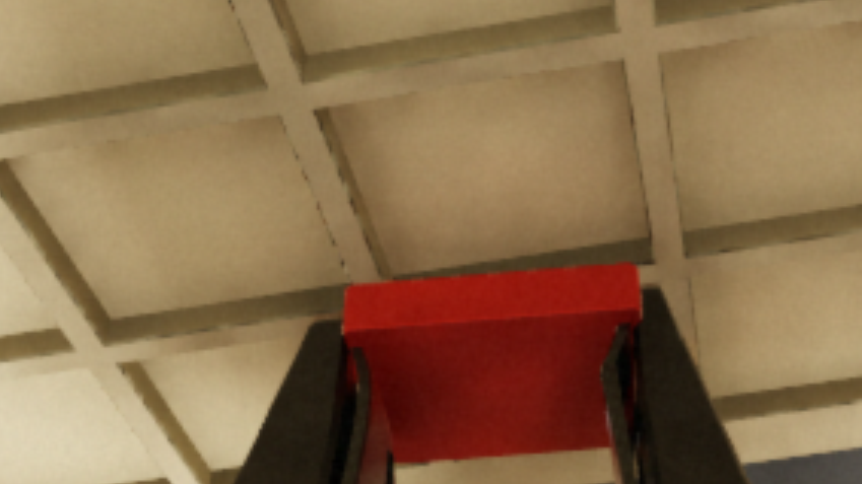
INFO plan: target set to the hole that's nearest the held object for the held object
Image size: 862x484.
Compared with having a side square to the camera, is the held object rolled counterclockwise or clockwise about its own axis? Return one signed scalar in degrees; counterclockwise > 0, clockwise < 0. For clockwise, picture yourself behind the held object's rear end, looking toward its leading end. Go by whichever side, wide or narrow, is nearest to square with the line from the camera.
5

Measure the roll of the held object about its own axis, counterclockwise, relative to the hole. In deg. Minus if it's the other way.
-4

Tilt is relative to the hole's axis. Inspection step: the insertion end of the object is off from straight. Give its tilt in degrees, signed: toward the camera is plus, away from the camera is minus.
6°

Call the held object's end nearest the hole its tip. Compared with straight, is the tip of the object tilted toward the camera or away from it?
The tip is tilted 6° toward the camera.

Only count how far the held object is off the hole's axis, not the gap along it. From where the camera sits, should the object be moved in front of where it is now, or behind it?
in front

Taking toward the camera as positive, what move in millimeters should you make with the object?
10.2 mm

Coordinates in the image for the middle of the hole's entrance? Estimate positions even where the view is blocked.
(497, 191)

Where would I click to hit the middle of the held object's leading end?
(505, 347)

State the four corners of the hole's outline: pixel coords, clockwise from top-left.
(314, 109), (622, 60), (654, 262), (391, 302)

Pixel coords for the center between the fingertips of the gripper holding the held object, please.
(505, 363)

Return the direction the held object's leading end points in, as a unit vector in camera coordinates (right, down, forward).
[-0.05, -0.82, 0.58]

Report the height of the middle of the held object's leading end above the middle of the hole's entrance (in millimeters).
10.2 mm

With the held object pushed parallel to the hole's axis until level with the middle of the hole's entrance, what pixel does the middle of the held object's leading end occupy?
(501, 264)

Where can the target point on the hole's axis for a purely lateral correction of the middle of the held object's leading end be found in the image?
(501, 276)
